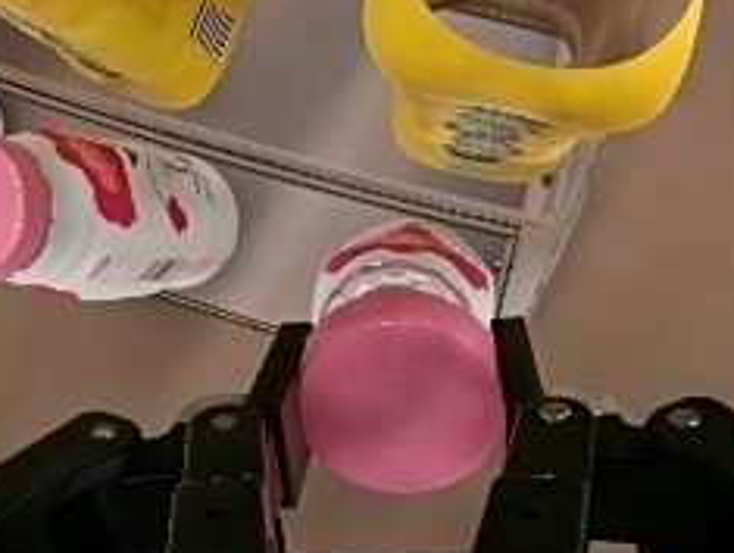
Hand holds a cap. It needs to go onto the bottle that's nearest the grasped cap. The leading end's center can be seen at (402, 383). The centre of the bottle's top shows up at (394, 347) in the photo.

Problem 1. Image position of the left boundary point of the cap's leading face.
(298, 380)
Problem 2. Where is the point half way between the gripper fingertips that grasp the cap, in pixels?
(404, 362)
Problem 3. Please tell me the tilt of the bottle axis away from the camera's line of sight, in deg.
9
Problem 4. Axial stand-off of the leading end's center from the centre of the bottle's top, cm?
Can't tell exactly from nearly end-on: roughly 3.00 to 5.00 cm. A look from the side would settle it.
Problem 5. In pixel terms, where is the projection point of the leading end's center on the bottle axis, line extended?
(387, 372)
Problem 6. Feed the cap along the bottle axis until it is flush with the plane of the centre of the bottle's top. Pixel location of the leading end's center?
(406, 356)
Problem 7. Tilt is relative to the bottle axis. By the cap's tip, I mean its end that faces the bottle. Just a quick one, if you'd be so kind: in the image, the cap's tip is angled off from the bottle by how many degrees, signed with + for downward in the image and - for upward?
-16°
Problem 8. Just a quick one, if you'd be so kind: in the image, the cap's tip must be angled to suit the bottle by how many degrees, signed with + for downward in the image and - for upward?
+16°
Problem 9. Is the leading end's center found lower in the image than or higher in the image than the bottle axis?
lower
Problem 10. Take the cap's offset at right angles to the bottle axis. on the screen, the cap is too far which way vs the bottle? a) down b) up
a
